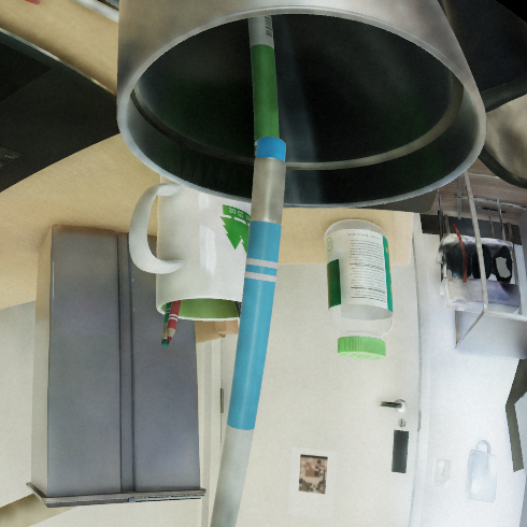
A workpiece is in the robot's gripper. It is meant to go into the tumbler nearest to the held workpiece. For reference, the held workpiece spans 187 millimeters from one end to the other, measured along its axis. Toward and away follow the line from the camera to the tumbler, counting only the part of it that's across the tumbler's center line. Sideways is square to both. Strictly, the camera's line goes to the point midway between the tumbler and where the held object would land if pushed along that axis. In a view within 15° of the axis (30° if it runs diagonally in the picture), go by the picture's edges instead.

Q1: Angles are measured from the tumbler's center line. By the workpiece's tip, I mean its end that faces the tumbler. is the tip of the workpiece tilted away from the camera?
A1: no
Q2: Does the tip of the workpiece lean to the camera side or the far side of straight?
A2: It leans to the camera side, by 18°.
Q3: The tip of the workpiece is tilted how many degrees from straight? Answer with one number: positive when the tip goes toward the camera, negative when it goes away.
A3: +18°
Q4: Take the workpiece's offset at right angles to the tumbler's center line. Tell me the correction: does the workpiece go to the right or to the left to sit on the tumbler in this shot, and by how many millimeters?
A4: To the right, 7 millimeters
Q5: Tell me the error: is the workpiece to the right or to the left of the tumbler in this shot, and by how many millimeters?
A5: To the left, 7 millimeters
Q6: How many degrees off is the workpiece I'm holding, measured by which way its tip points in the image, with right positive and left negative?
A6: 9°
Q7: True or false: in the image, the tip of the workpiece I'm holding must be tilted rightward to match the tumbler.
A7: False
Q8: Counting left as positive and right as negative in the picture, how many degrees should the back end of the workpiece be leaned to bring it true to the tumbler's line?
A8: -9°
